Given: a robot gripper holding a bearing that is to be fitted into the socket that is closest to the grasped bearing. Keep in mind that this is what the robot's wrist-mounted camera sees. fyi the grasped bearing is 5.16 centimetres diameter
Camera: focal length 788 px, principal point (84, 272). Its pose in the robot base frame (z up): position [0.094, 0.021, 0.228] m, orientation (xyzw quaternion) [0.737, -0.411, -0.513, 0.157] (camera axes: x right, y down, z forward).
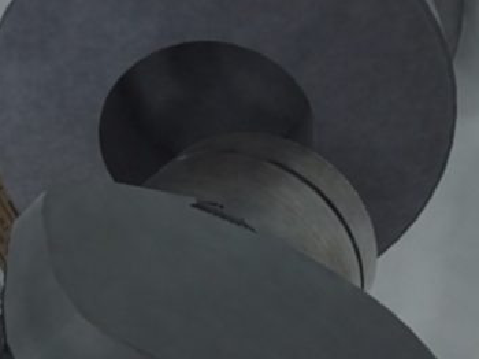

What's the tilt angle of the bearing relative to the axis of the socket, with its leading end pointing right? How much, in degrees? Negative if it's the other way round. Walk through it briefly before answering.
Leading end at (256, 243)
10 mm back along its center line: (238, 264)
If it were straight, that would be at (254, 273)
The difference has a component of 16.8 px left
At about 4.85 px/mm, that's 16.8 / 4.85 = 3.5 mm
Its tail end leans asin(3.5 / 10) = 20° that way, so its leading end points right
Answer: 20

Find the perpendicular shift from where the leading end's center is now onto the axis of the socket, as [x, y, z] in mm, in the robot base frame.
[1.3, 13.9, 5.8]

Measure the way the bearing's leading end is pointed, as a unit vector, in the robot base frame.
[-0.35, 0.02, -0.94]

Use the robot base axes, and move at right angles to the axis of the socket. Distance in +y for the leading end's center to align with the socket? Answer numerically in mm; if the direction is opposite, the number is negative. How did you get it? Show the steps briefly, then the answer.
Move right ≈ -14.2 mm, along [0.24, -0.85, -0.48]
Move away from the camera ≈ -5.1 mm, along [-0.91, -0.36, 0.19]
y: -14.2 × -0.85 + -5.1 × -0.36 = 13.9 mm
Answer: 13.9

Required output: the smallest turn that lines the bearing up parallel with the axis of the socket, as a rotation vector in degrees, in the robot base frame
[20, 0, -8]

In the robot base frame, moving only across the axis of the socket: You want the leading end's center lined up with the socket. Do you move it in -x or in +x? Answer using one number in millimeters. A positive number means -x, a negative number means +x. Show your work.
Move right ≈ -14.2 mm, along [0.24, -0.85, -0.48]
Move away from the camera ≈ -5.1 mm, along [-0.91, -0.36, 0.19]
x: -14.2 × 0.24 + -5.1 × -0.91 = 1.2 mm
Answer: -1.2

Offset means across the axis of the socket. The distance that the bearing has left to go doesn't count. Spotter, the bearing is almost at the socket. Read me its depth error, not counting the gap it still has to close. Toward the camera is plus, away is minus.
-5.1 mm

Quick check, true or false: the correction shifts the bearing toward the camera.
True

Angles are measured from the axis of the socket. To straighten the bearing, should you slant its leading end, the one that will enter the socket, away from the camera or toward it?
toward

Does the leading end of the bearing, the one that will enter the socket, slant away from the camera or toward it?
away
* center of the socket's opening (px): (204, 142)
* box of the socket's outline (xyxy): [99, 41, 316, 227]
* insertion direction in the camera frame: [0.19, -0.65, 0.73]
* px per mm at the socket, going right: 4.1
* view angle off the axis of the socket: 32°
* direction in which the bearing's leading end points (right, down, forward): [0.52, -0.47, 0.71]
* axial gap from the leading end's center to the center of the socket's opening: 31.2 mm
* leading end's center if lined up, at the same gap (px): (192, 218)
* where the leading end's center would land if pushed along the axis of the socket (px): (260, 164)
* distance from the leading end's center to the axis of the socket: 15.1 mm
